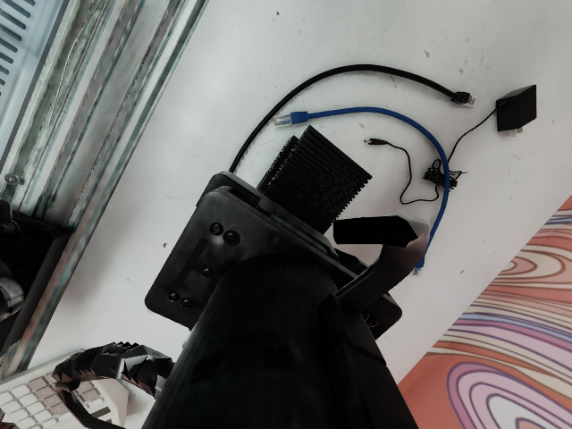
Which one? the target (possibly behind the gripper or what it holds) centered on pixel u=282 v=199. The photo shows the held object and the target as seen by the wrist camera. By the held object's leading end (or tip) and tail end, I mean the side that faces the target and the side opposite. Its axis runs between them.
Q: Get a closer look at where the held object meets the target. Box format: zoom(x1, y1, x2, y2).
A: zoom(190, 80, 410, 300)
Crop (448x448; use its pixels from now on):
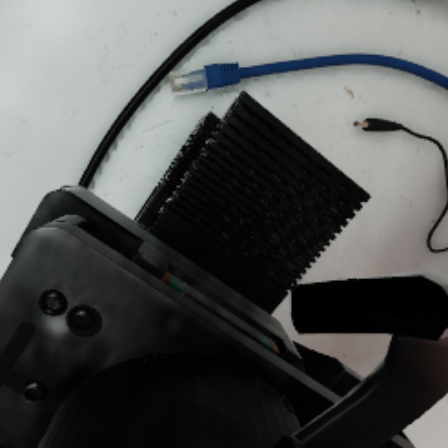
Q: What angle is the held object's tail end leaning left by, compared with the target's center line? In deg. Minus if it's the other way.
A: +10
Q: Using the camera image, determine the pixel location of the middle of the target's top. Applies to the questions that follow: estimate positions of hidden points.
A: (187, 243)
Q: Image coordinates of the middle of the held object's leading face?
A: (201, 268)
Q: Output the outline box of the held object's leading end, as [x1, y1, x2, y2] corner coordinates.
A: [74, 101, 344, 396]
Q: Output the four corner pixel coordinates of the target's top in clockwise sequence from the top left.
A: (210, 109), (294, 180), (167, 355), (78, 307)
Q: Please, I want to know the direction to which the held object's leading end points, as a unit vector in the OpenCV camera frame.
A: [-0.02, -0.31, 0.95]
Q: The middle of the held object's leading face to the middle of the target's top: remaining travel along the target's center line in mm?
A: Unclear from nearly end-on: about 26 to 49 mm. A side view would settle it.
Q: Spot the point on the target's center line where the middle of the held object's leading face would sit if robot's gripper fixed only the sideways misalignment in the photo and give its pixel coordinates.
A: (202, 260)
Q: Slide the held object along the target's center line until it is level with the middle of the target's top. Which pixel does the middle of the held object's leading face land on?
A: (187, 249)
